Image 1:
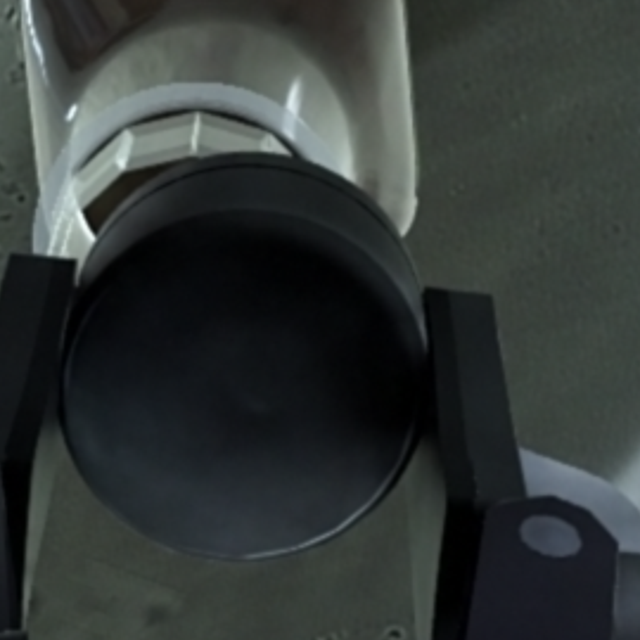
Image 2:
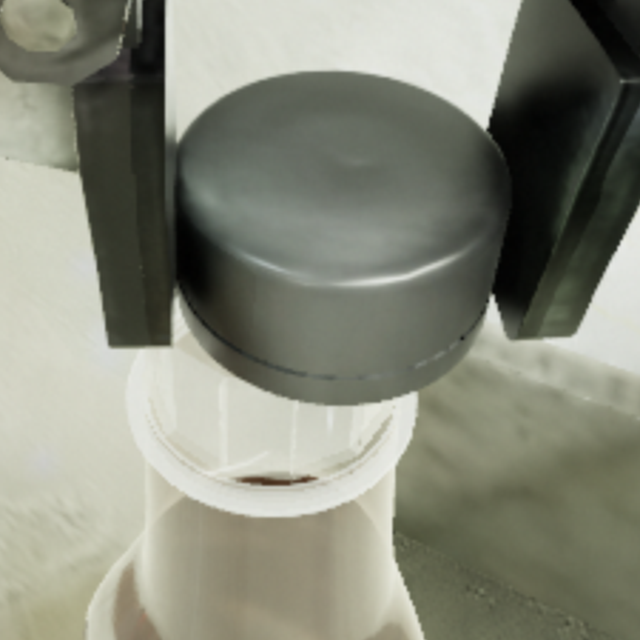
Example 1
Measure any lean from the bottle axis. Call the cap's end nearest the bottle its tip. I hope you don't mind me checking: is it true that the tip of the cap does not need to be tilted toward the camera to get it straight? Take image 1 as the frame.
Yes

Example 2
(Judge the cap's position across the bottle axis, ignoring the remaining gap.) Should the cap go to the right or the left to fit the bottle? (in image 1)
It should go to the left.

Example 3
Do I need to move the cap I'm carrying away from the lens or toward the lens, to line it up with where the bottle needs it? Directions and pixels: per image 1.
I need to move it toward the lens.

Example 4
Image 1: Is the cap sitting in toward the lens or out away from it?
out

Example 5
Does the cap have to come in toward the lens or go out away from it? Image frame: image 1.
in
